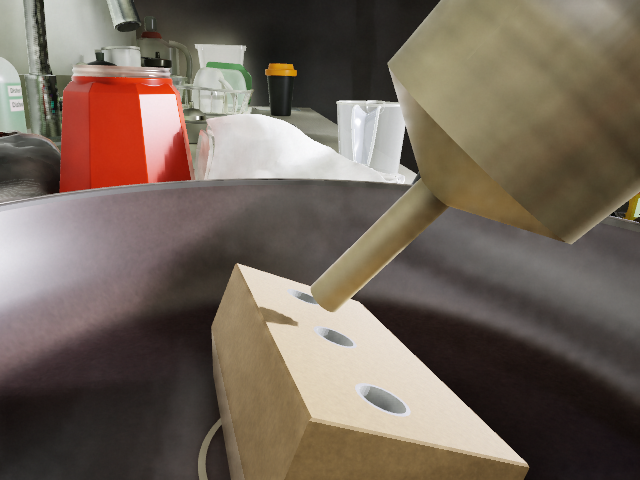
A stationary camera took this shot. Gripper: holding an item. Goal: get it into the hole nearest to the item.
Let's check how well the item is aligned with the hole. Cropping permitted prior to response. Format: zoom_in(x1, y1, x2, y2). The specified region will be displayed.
zoom_in(210, 190, 410, 390)
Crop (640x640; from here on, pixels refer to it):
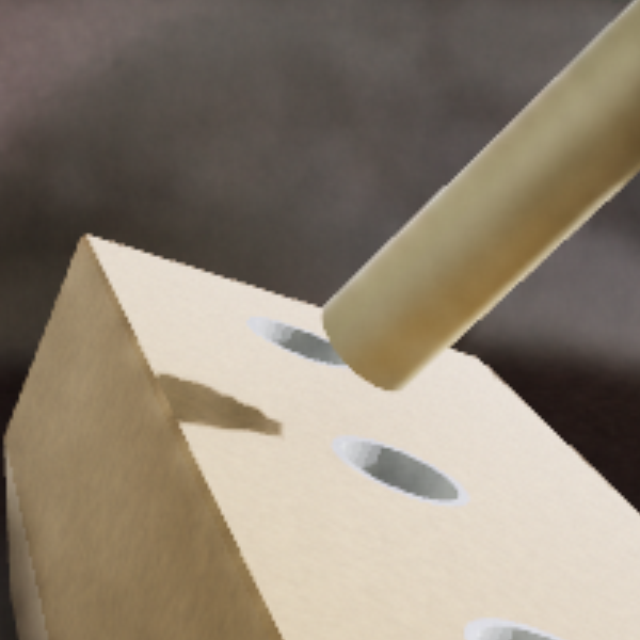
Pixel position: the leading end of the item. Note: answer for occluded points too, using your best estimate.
(365, 345)
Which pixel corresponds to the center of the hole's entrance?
(400, 470)
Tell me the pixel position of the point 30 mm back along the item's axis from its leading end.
(607, 114)
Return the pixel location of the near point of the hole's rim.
(394, 487)
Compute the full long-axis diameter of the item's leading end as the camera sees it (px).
115 px
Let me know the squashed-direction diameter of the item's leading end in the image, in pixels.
52 px
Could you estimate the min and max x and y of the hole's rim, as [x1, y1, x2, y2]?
[341, 441, 458, 501]
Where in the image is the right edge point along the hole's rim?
(459, 495)
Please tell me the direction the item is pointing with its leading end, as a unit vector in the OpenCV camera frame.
[-0.64, 0.66, 0.39]
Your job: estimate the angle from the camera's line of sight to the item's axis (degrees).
62.9°
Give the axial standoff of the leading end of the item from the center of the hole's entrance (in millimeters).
9 mm
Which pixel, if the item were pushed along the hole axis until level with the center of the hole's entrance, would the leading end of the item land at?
(328, 437)
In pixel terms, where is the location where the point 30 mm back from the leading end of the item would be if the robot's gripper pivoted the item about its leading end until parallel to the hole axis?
(496, 25)
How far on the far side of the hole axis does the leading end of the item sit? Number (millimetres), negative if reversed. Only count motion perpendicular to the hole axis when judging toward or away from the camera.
1
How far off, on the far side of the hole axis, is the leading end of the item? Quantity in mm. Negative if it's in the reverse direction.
1
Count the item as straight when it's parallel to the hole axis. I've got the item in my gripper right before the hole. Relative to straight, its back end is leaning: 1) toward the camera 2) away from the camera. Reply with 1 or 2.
1
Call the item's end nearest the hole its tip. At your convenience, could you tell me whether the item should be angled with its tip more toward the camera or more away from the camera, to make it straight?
Toward
